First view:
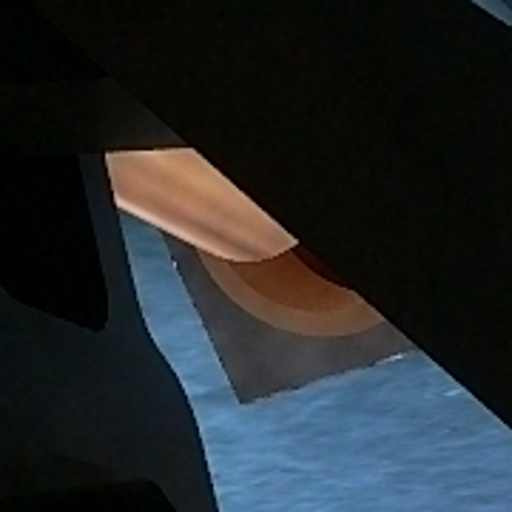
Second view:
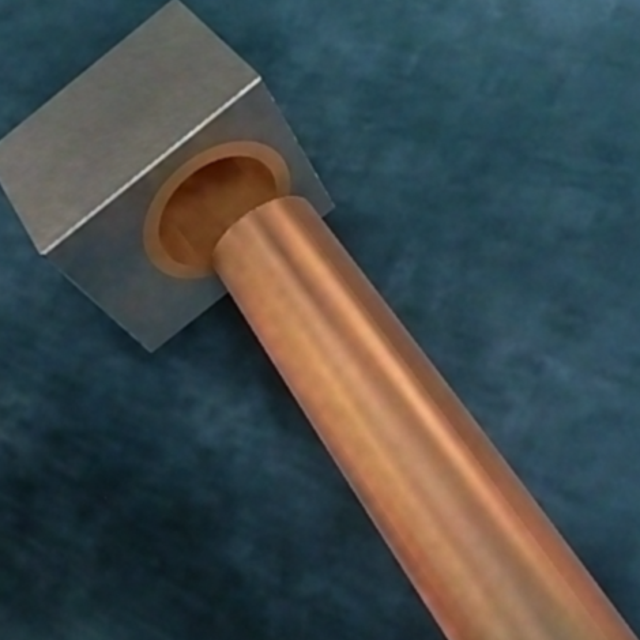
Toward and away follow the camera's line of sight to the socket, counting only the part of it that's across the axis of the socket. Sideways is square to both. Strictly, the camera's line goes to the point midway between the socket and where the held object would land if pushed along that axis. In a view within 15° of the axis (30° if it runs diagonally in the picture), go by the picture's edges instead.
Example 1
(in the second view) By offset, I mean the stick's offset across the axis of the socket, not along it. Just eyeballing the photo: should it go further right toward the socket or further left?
It should go further left.
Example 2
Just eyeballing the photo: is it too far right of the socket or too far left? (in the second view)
It's too far right.
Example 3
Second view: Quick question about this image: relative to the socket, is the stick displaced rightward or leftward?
It's displaced rightward.
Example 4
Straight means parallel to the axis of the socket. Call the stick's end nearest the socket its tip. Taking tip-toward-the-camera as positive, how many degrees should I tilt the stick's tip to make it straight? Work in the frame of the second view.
-15 degrees
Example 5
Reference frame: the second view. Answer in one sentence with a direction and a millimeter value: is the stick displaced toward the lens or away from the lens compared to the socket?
It is displaced 7 mm away from the lens.
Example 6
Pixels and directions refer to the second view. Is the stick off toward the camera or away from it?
away
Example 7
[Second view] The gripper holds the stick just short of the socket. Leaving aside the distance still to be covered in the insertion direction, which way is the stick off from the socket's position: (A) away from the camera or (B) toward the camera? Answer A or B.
A
